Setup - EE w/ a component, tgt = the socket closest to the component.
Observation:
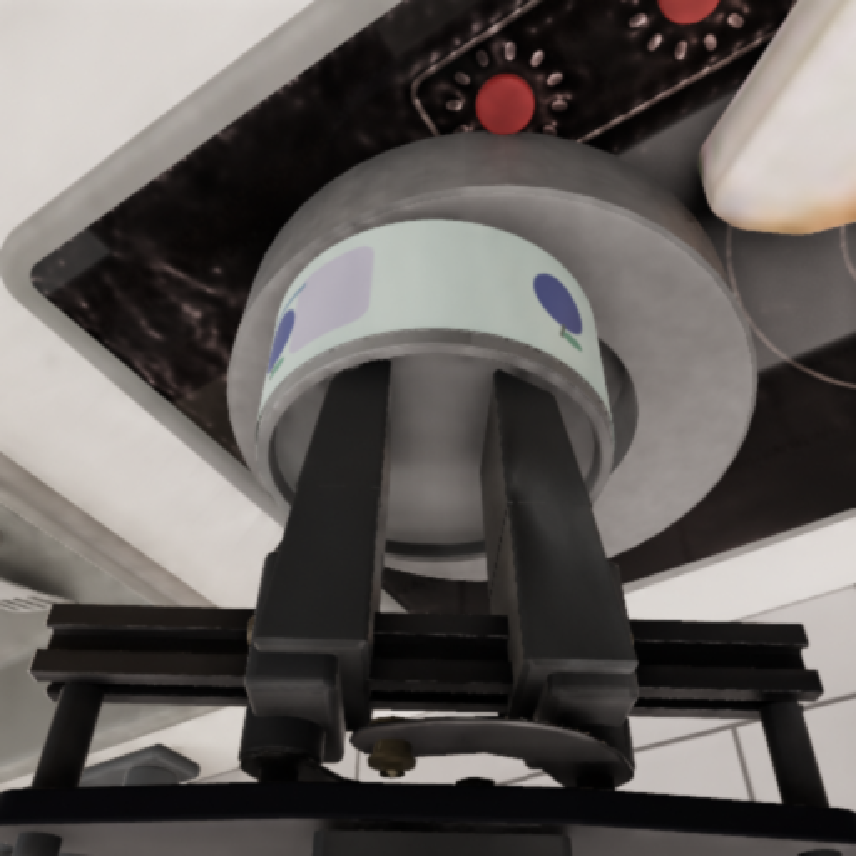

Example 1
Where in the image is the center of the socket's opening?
(488, 427)
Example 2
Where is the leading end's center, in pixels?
(435, 352)
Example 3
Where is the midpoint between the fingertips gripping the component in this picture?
(439, 419)
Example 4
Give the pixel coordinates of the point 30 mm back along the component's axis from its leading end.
(434, 471)
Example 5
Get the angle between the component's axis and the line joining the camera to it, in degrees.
45 degrees
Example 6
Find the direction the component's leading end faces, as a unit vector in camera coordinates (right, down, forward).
[0.01, -0.76, 0.64]
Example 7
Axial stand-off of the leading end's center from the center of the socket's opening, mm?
5 mm
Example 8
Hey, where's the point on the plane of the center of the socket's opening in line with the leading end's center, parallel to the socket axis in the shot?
(435, 337)
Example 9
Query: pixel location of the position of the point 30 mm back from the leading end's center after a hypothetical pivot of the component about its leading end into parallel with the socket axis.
(432, 458)
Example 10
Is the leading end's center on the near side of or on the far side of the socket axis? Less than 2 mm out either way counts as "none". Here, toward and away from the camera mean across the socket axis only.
Near side
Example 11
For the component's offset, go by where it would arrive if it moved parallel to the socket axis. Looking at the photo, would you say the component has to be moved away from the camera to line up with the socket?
Yes
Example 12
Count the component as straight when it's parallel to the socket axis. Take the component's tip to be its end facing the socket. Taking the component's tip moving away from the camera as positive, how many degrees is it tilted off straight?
-7°
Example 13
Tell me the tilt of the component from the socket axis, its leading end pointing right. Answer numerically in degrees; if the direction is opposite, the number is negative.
0
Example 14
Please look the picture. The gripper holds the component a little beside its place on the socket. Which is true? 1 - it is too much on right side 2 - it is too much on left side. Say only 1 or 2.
2
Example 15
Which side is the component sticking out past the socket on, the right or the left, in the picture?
left
